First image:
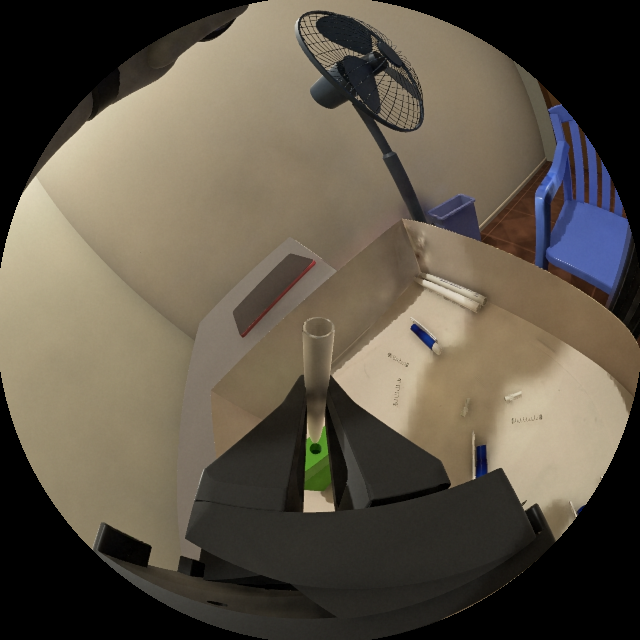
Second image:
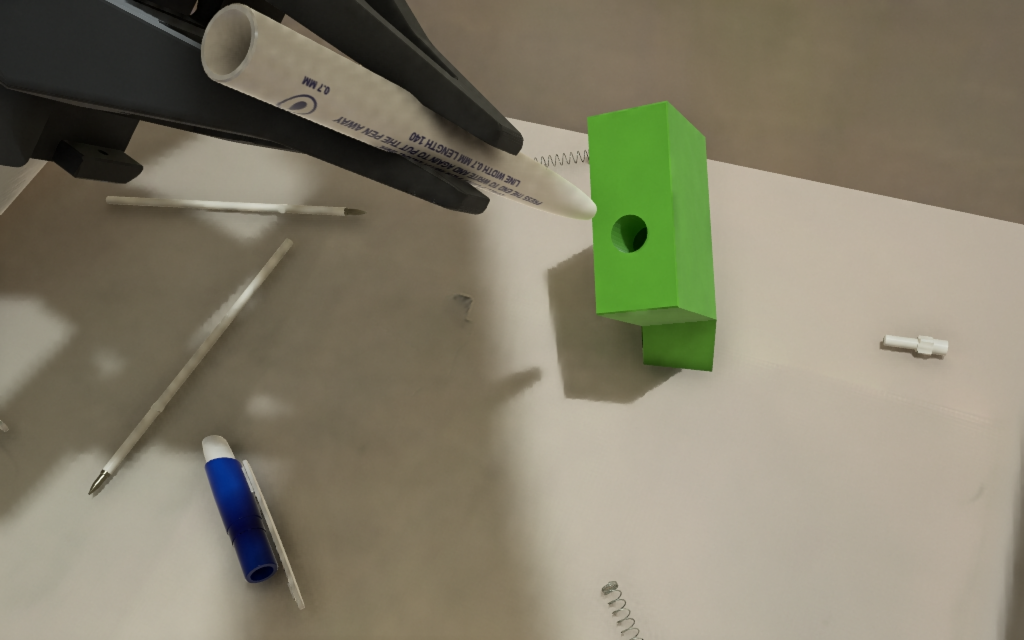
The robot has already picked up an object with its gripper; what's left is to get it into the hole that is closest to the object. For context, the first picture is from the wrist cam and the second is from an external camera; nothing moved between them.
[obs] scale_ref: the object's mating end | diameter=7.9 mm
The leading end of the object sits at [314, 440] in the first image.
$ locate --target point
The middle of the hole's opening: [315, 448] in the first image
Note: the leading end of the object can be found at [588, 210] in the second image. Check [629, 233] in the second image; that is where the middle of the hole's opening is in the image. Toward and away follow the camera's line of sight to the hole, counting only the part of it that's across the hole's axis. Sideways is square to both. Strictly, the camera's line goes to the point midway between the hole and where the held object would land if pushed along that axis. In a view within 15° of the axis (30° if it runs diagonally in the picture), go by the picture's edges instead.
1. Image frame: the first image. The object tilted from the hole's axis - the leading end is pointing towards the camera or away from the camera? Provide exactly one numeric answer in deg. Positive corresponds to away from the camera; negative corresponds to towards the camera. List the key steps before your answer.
Leading end at [314, 440]
50 mm back along its center line: [315, 408]
If it were straight, that would be at [314, 404]
The difference has a component of 3.9 px towards the camera
At about 1.66 px/mm, that's 3.9 / 1.66 = 2.3 mm
Its rear end leans asin(2.3 / 50) = 3° that way, so its leading end points away from the camera
Final answer: +3
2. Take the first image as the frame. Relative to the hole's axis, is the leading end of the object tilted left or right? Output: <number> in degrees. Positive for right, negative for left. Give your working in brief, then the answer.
Leading end at [314, 440]
50 mm back along its center line: [315, 408]
If it were straight, that would be at [314, 404]
The difference has a component of 1.5 px right
At about 1.97 px/mm, that's 1.5 / 1.97 = 0.8 mm
Its rear end leans asin(0.8 / 50) = 1° that way, so its leading end points left
Final answer: -1
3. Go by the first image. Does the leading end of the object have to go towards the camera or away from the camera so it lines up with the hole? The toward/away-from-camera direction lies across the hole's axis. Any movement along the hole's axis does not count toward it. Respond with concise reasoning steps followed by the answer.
The first image: leading end at [314, 440], hole at [315, 448]
The second image: leading end at [588, 210], hole at [629, 233]
Let g be the gap along the axis, d the offset away from the first image's camera, and s the offset to the right in the first image
s ≈ -0.4 mm
In the first image it looks 6.1 mm out along the axis: 0.33 g + 0.94 d = 6.1
In the second image it looks 10.6 mm out along the axis: 0.39 g - 0.91 d + 0.11 s = 10.6
Solving: g = 23.3 mm, d = -1.7 mm
Final answer: Away
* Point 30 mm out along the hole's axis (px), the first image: [315, 434]
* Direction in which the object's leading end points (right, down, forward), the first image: [-0.03, 0.76, 0.64]
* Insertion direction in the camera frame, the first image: [-0.01, 0.79, 0.61]
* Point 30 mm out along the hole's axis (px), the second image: [581, 210]
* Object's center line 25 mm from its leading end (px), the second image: [535, 185]
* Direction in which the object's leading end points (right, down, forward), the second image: [0.51, 0.10, 0.86]
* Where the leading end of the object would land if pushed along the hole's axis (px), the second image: [624, 228]
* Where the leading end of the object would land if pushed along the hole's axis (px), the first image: [315, 450]
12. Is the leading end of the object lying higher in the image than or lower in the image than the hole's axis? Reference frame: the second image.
Higher
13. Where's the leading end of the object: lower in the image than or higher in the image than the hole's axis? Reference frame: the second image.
Higher
